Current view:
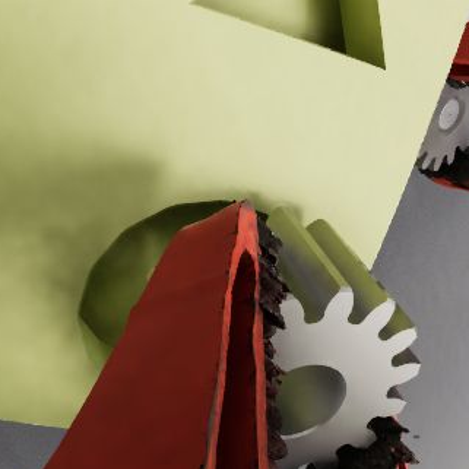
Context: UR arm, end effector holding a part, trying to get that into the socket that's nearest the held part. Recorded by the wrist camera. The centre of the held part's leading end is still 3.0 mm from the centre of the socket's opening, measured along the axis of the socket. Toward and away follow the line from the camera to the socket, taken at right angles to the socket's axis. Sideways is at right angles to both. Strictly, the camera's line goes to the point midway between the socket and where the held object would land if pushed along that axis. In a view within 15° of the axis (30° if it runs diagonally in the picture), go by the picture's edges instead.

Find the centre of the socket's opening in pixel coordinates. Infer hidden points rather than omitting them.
(197, 310)

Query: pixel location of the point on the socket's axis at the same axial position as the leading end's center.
(202, 319)

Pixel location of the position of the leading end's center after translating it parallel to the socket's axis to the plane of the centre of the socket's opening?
(243, 301)

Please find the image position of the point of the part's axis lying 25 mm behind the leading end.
(298, 402)

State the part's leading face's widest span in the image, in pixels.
233 px

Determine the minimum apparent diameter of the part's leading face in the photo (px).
176 px

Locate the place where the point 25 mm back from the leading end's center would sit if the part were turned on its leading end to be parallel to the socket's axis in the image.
(303, 391)

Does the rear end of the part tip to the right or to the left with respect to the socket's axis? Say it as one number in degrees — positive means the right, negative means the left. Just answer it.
-3

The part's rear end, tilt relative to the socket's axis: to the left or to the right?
left

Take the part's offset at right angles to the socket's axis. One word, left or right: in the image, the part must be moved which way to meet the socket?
left

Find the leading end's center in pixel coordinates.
(249, 309)

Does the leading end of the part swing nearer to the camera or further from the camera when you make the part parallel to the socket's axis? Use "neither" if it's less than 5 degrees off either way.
neither

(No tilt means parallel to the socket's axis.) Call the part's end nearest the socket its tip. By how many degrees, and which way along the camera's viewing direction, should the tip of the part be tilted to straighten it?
4° away from the camera
